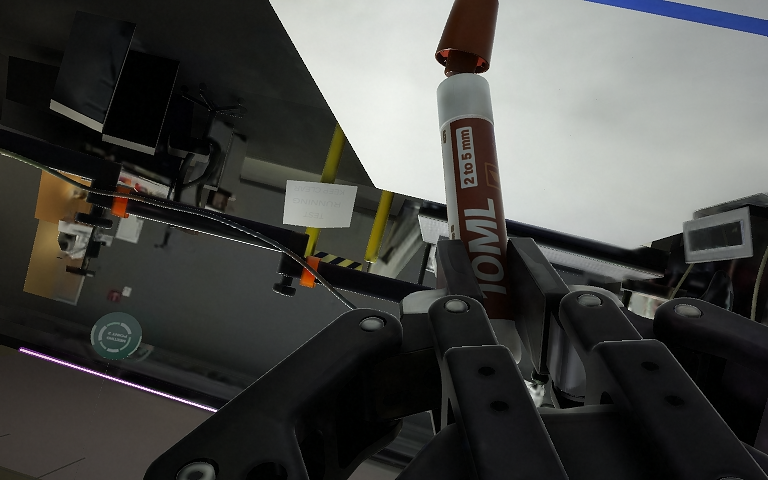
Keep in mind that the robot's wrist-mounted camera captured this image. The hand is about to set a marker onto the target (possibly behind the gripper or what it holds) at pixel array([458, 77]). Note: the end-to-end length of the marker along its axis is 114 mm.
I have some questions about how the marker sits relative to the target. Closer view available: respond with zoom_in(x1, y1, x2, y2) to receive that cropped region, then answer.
zoom_in(390, 50, 550, 210)
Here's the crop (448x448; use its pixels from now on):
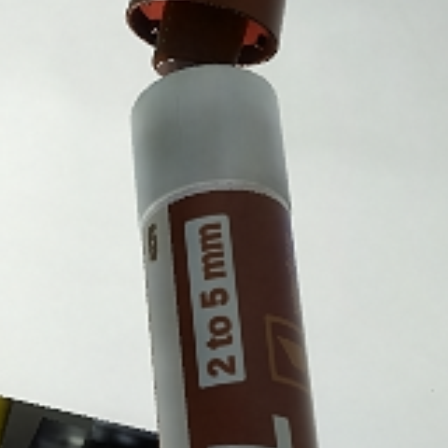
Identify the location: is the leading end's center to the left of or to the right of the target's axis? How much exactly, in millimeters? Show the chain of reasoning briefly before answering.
Leading end at [203, 109], target at [190, 75]
Gap along the axis ≈ 3.9 mm
Pushed straight on, it lands at [211, 79]
Its miss has a component of 21.0 px to the right
Scale that way ≈ 8.3 px/mm
Offset = 21.0 / 8.3 = 2.5 mm
So: right, 2.5 mm
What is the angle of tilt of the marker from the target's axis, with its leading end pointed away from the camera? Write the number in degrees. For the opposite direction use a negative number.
+17
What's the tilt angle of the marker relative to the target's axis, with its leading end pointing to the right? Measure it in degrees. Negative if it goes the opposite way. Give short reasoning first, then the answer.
Leading end at [203, 109]
30 mm back along its center line: [226, 330]
If it were straight, that would be at [142, 348]
The difference has a component of 74.1 px to the right
At about 8.63 px/mm, that's 74.1 / 8.63 = 8.6 mm
Its back end leans asin(8.6 / 30) = 17° that way, so its leading end points to the left
So: -17
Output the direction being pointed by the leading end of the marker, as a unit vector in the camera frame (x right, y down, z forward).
[-0.04, -0.93, 0.37]
